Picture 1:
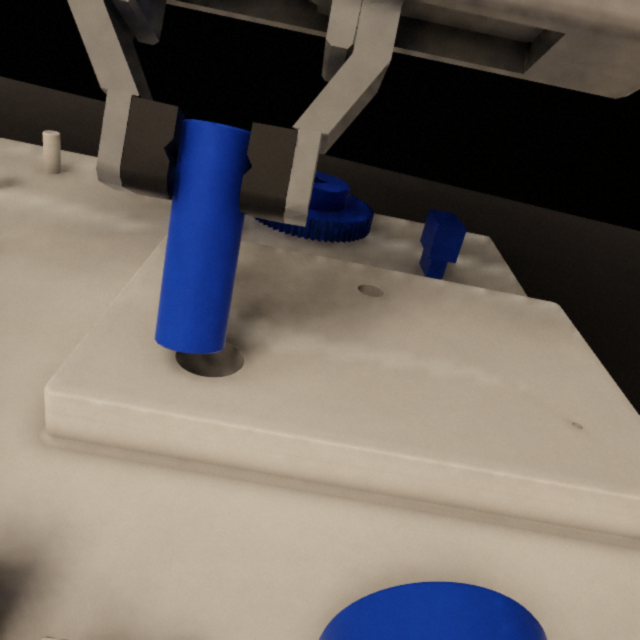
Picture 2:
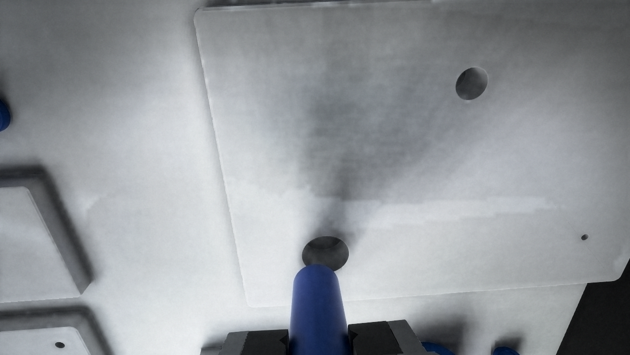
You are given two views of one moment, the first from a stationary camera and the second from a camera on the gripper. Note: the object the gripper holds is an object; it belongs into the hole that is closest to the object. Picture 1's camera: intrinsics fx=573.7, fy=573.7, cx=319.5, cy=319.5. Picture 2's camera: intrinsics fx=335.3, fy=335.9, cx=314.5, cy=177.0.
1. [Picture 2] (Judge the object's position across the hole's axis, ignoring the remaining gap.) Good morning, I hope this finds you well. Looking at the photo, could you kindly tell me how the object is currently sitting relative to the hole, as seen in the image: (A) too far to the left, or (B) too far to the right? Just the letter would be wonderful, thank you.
A

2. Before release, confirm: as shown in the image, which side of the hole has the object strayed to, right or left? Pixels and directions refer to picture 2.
Left

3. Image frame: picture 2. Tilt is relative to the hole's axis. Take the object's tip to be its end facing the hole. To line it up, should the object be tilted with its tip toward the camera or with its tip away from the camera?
Tilt it 16.6° with its tip toward the camera.

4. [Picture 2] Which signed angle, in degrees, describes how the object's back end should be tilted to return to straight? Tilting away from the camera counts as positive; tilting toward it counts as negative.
+16.6°

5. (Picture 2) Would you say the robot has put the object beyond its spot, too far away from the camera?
Yes

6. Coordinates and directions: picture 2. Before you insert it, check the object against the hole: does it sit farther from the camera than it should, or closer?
Farther

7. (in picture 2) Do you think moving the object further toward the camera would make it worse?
No
